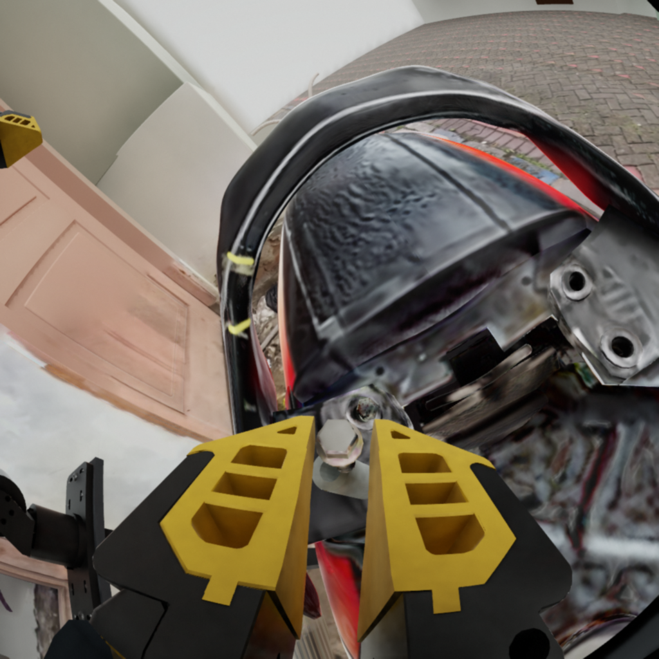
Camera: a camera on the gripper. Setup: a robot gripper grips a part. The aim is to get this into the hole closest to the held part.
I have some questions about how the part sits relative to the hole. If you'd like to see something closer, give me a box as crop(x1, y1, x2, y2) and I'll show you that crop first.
crop(290, 390, 420, 520)
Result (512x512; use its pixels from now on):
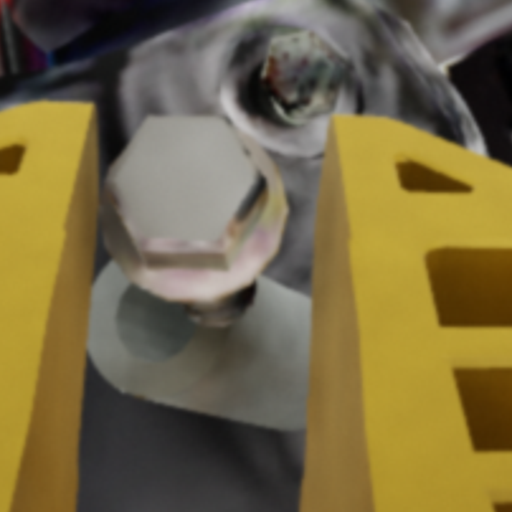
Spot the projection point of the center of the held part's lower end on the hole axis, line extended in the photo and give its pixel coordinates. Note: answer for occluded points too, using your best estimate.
(146, 313)
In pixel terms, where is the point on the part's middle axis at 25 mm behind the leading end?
(190, 196)
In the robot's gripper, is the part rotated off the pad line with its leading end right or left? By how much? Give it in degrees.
Right, 6°
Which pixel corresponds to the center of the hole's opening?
(155, 316)
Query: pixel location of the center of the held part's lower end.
(216, 290)
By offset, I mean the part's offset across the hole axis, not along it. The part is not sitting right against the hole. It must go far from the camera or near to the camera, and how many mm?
Far from the camera, by 6 mm.
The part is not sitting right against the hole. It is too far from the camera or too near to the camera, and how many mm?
Too near to the camera, by 6 mm.
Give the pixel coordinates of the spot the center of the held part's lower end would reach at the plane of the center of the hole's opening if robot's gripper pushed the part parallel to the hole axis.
(225, 294)
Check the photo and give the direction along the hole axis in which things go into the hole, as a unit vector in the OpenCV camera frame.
[0.46, 0.52, 0.72]
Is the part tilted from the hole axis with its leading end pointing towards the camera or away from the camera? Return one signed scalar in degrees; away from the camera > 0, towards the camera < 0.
18
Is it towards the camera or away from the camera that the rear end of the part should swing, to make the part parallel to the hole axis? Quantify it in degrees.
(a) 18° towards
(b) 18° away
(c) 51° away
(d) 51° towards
b
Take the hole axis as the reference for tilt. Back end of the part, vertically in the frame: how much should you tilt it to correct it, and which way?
12°, down
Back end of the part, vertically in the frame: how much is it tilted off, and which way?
12°, up
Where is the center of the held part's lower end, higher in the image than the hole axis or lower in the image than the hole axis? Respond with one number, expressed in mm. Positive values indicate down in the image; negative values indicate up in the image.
-4
